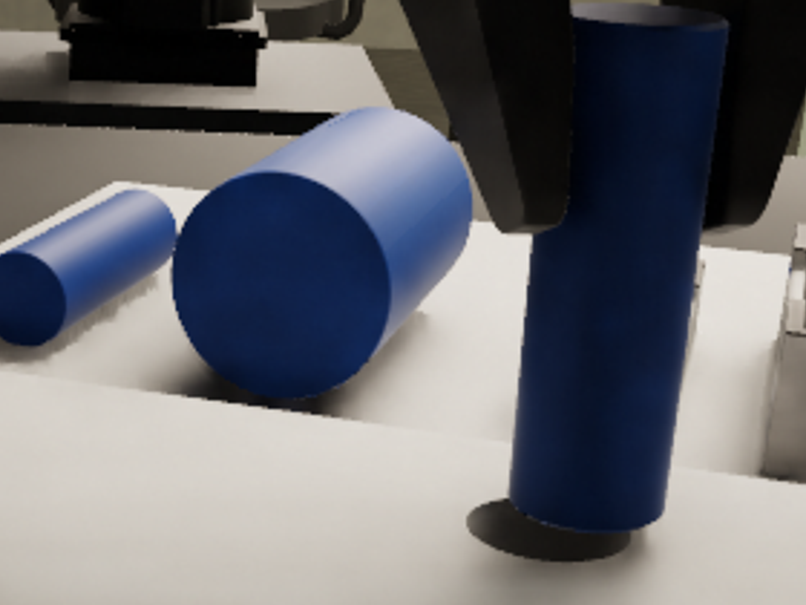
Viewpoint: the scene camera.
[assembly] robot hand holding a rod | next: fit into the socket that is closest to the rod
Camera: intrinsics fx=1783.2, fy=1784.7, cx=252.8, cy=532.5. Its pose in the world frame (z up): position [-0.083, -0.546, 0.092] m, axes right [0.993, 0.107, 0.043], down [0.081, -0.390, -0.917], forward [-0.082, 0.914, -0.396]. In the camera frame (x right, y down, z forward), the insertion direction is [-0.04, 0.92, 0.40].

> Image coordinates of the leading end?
(585, 504)
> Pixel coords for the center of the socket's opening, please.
(547, 527)
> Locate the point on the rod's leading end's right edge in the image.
(664, 512)
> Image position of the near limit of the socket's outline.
(542, 559)
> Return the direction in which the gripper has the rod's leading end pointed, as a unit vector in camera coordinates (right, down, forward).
[-0.03, 0.92, 0.40]
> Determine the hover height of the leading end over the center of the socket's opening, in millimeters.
3
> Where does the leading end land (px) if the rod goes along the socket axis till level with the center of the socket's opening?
(582, 528)
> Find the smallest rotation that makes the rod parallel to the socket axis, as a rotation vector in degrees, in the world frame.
[0, 1, 0]
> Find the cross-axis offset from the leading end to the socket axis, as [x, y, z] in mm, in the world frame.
[-3.6, -0.4, 0.0]
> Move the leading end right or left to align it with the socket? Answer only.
left
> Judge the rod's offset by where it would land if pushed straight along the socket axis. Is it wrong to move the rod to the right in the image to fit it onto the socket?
Yes
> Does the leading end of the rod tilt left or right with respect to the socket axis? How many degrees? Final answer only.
0.7 deg right
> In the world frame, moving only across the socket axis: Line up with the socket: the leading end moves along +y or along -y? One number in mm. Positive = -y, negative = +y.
0
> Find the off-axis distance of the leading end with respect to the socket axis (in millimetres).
4
